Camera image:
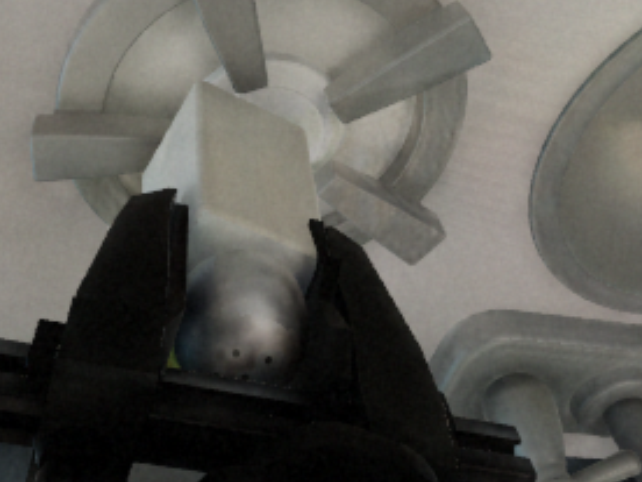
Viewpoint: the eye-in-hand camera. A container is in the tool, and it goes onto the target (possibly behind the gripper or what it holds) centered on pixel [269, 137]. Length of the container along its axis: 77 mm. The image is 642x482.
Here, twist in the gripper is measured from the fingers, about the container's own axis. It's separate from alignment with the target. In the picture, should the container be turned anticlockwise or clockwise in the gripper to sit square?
anticlockwise
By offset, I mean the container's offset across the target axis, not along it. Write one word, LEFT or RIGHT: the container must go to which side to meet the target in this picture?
RIGHT
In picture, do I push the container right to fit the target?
Yes
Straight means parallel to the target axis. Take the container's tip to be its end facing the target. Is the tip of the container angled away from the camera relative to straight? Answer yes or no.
yes
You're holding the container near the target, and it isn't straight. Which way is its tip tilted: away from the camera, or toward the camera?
away
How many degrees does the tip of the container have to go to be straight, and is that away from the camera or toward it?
9°, toward the camera
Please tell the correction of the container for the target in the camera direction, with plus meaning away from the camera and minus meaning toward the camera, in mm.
+11 mm
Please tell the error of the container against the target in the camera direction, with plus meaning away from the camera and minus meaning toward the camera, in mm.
-11 mm
